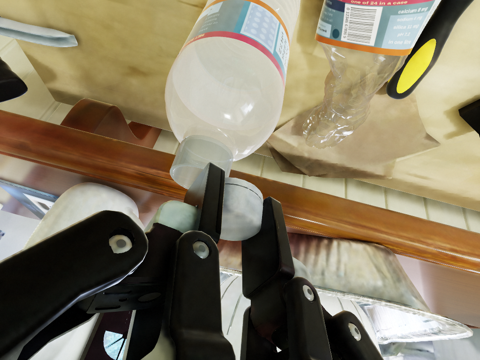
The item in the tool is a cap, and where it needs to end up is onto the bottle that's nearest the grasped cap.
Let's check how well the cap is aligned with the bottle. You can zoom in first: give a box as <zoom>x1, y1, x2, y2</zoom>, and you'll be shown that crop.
<zoom>130, 70, 370, 310</zoom>
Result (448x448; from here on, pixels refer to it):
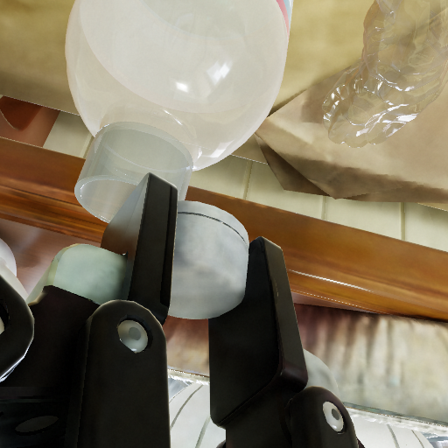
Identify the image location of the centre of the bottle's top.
[126, 207]
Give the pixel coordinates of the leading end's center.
[193, 236]
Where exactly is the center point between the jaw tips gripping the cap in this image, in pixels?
[196, 234]
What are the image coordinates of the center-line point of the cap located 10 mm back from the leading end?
[187, 272]
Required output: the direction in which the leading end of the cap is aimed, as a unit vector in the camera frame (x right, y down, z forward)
[0.12, -0.75, 0.65]
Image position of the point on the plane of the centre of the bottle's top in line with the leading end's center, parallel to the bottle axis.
[196, 223]
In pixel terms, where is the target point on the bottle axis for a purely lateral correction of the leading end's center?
[122, 220]
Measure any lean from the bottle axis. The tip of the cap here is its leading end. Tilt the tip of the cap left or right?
Right
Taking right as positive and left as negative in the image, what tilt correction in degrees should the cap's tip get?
2.4°
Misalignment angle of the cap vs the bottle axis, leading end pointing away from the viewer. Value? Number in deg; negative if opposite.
11.2
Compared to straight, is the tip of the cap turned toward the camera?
No
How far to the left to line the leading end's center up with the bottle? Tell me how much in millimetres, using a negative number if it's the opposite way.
17
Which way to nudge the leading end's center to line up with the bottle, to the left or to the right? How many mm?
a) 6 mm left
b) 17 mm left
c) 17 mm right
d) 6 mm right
b
